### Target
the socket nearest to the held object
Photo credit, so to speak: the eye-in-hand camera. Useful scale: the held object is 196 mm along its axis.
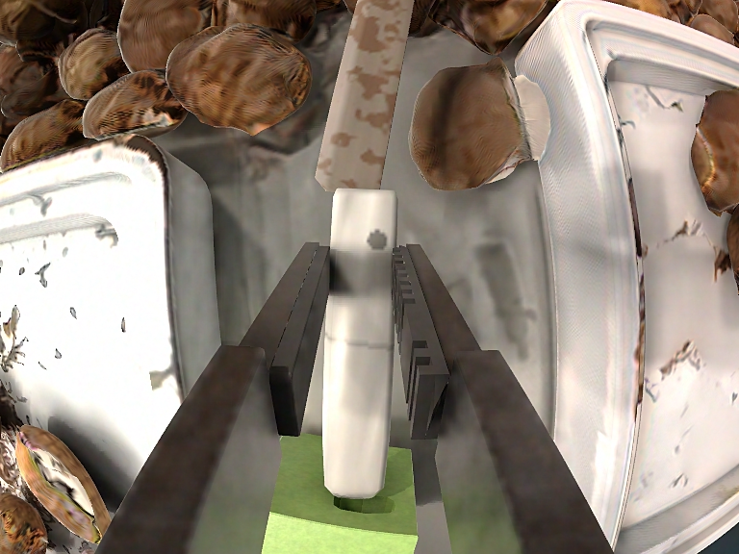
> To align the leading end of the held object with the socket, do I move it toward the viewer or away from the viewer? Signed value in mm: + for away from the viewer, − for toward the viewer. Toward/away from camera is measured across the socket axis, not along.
-1.9
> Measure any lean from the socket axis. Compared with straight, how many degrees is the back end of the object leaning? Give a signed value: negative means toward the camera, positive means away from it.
-7°
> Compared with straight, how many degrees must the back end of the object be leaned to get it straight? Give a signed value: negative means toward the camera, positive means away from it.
+7°
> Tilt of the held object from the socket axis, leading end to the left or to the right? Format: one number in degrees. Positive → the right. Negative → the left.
4
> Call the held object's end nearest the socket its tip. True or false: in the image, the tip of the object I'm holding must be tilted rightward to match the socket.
False
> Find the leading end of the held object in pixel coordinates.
(353, 495)
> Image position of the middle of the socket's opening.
(364, 503)
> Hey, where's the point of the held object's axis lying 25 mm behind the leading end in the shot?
(356, 437)
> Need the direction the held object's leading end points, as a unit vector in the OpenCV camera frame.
[-0.05, 0.98, 0.17]
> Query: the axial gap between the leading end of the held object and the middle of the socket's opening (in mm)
1.4
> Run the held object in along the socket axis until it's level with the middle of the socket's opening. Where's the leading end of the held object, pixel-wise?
(353, 498)
